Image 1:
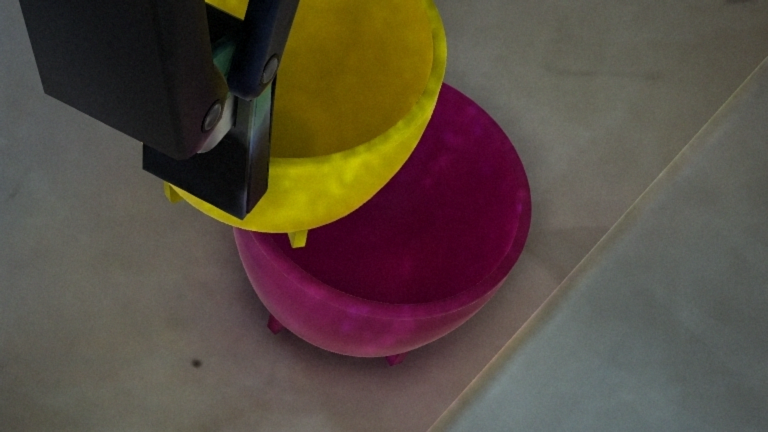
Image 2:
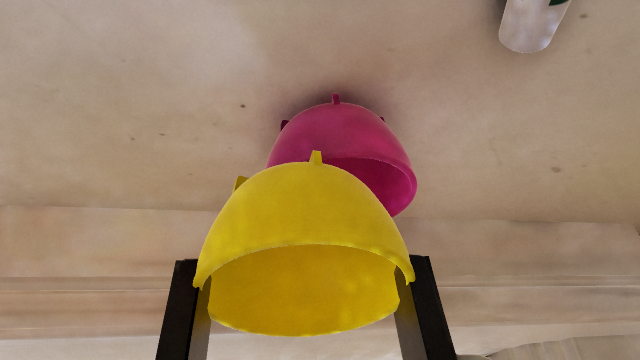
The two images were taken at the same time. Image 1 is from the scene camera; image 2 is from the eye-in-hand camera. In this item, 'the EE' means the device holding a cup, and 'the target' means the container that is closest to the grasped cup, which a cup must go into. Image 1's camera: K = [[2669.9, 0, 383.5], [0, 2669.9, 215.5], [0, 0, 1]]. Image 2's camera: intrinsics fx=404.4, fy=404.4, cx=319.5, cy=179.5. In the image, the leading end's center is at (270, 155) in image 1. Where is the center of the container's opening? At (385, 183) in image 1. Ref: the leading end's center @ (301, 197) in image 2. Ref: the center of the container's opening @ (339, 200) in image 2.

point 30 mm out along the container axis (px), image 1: (421, 93)
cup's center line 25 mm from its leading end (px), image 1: (279, 70)
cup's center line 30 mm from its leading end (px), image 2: (305, 283)
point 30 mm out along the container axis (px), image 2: (348, 276)
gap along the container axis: 10 mm
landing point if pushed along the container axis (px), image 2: (300, 172)
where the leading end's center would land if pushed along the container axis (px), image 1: (260, 184)
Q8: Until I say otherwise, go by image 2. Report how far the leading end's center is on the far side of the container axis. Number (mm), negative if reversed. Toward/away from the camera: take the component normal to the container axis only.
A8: -21
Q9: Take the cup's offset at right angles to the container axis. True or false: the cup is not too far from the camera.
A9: True
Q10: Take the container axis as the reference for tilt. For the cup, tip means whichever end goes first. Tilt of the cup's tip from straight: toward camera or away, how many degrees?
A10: Away, 8°
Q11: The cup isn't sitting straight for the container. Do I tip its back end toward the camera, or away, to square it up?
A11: Away
